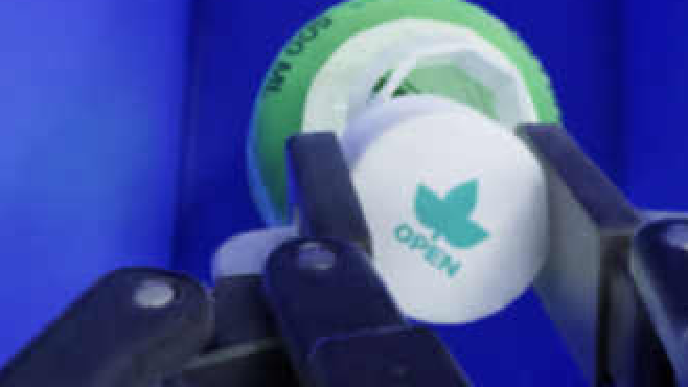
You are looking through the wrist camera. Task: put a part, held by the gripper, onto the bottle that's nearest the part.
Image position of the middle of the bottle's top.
(456, 113)
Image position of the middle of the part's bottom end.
(419, 189)
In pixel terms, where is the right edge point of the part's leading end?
(515, 189)
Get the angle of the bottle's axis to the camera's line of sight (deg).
12°
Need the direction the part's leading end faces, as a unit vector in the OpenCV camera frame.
[0.01, -0.02, 1.00]
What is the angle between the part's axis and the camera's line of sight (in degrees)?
15°
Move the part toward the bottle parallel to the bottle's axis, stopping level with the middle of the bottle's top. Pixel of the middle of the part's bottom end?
(413, 190)
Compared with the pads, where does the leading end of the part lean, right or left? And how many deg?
0°
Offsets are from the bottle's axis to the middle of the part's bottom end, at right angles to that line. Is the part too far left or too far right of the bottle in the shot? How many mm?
Left, 7.3 mm
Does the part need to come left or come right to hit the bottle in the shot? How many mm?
Right, 7.3 mm
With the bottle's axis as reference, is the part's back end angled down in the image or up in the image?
Down
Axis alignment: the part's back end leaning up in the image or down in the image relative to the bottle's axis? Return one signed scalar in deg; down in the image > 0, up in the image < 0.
12
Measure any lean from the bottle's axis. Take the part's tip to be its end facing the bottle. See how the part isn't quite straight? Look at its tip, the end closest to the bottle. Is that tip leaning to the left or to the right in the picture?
Left
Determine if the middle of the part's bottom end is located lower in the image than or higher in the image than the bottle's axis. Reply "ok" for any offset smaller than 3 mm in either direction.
Lower
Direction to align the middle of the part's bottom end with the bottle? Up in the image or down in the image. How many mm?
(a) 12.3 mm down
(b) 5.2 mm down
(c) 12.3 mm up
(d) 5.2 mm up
c
